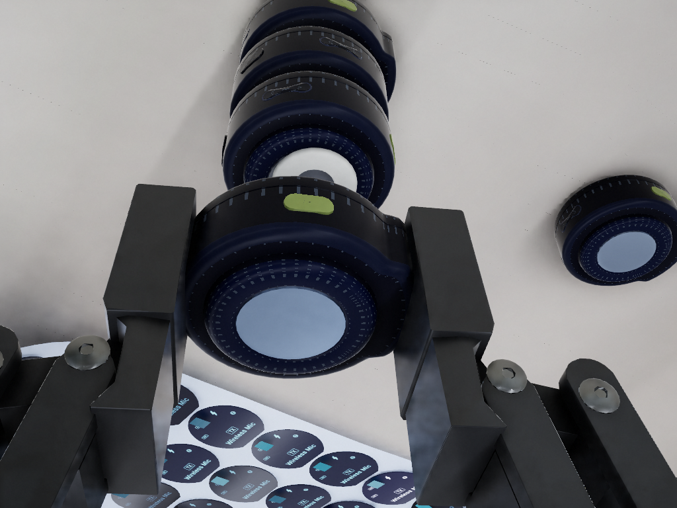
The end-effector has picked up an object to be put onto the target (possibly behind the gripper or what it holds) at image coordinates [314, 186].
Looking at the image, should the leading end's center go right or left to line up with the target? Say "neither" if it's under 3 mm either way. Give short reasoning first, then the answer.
Leading end at (298, 258), target at (314, 186)
Gap along the axis ≈ 22.8 mm
Pushed straight on, it lands at (300, 157)
Its miss has a component of 14.1 px left
Scale that way ≈ 6.16 px/mm
Offset = 14.1 / 6.16 = 2.3 mm
Answer: neither
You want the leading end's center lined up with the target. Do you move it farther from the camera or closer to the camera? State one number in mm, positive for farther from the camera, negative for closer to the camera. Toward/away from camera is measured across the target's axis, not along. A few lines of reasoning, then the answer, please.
Leading end at (298, 258), target at (314, 186)
Gap along the axis ≈ 22.8 mm
Pushed straight on, it lands at (300, 157)
Its miss has a component of 29.6 px closer to the camera
Scale that way ≈ 4.85 px/mm
Offset = 29.6 / 4.85 = 6.1 mm
Answer: 6.1
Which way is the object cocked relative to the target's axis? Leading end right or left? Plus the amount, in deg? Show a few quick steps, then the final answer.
Leading end at (298, 258)
10 mm back along its center line: (298, 313)
If it were straight, that would be at (297, 313)
The difference has a component of 1.3 px right
At about 7.82 px/mm, that's 1.3 / 7.82 = 0.2 mm
Its rear end leans asin(0.2 / 10) = 1° that way, so its leading end points left
Answer: 1° left
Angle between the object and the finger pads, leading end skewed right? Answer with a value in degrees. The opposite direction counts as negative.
0
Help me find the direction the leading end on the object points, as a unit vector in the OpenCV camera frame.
[-0.04, -0.70, 0.71]
